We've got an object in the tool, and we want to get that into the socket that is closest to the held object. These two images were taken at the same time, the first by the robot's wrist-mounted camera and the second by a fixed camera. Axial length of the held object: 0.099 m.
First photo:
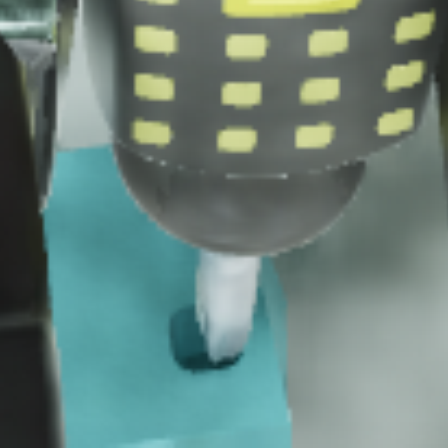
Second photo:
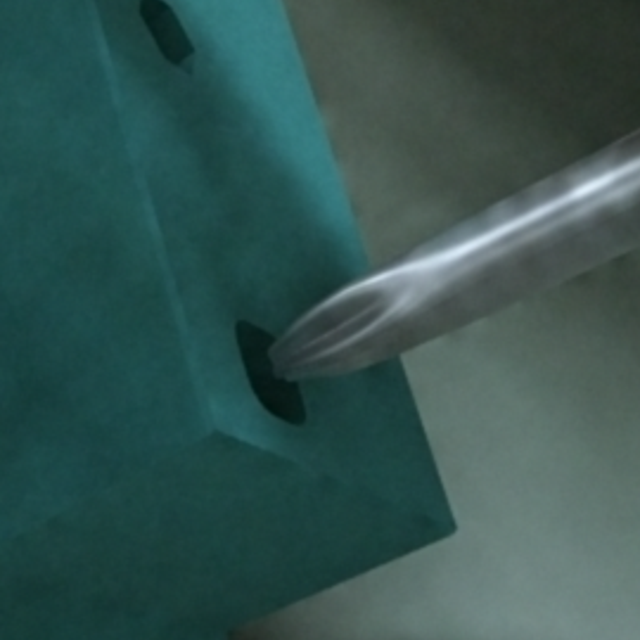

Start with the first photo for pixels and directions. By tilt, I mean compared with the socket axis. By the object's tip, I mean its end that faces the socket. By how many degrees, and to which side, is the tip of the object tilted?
3° to the left
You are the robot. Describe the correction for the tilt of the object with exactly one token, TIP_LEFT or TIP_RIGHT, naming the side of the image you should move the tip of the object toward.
TIP_RIGHT
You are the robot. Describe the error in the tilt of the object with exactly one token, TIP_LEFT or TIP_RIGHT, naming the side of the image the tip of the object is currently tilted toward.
TIP_LEFT
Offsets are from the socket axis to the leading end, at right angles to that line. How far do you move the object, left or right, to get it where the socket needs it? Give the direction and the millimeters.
1.6 mm left
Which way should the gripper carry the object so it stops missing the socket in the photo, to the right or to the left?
It should carry it to the left.
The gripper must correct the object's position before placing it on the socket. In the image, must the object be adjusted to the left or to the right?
To the left
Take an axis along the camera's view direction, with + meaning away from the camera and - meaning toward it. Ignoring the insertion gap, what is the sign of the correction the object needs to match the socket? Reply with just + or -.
+
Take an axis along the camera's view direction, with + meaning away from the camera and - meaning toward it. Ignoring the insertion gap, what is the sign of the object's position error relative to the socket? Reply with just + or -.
-
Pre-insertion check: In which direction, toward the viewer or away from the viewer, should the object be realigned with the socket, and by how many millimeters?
Away from the viewer, 2.5 mm
